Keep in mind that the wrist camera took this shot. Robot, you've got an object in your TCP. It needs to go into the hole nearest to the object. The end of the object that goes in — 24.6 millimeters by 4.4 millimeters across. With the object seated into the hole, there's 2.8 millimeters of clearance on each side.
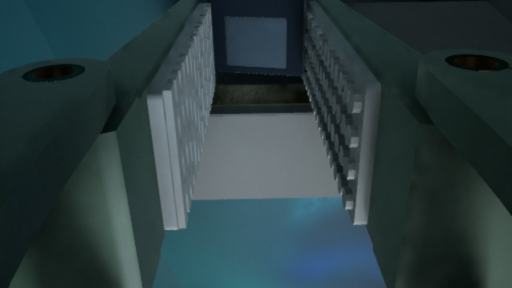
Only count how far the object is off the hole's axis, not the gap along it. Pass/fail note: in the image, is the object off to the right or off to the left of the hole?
Off to the left
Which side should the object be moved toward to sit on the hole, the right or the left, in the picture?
right
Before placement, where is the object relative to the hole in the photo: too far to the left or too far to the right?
It's too far to the left.
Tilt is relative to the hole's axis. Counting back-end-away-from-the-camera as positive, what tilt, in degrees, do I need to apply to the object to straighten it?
-11.4 degrees
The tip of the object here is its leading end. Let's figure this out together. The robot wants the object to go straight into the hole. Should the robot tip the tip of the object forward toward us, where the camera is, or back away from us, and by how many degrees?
Back away from us, 11.4 degrees.
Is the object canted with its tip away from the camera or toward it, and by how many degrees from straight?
Tip toward the camera, 11.4°
